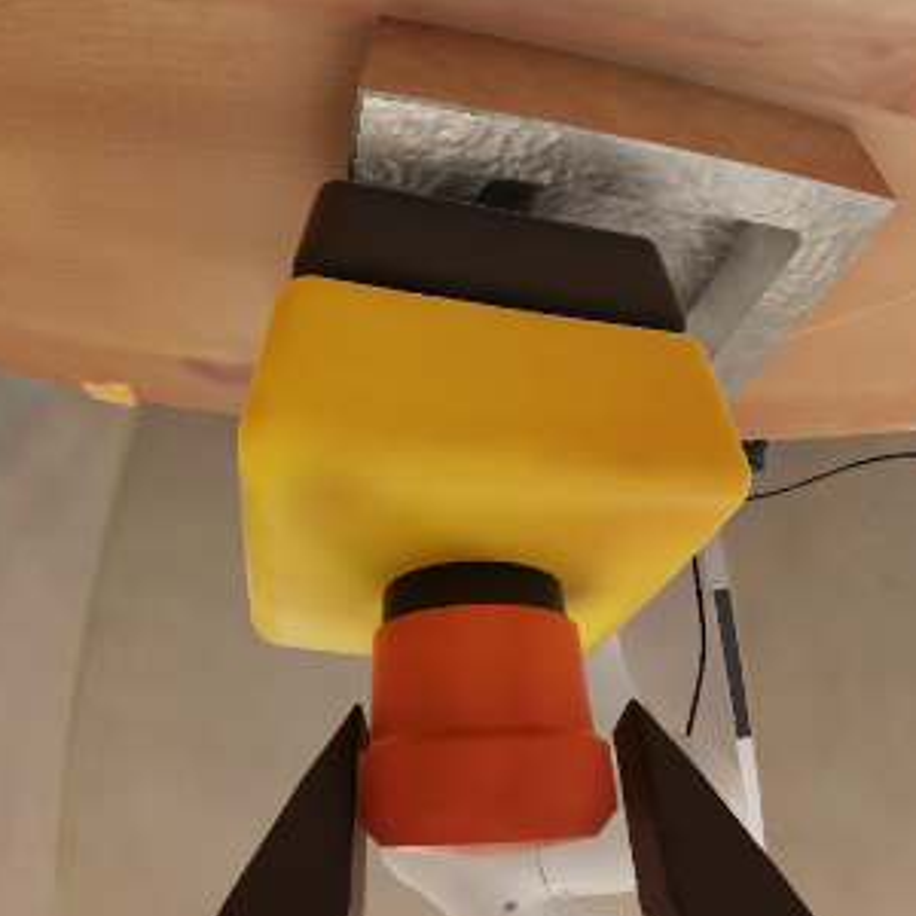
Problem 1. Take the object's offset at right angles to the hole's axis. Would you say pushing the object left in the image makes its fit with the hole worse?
Yes

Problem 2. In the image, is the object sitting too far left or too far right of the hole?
Left

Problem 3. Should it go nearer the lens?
No

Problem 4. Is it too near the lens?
Yes

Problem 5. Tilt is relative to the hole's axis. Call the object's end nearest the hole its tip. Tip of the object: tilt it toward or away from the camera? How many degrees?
Toward, 9.3°

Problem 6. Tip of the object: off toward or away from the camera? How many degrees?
Away, 9.3°
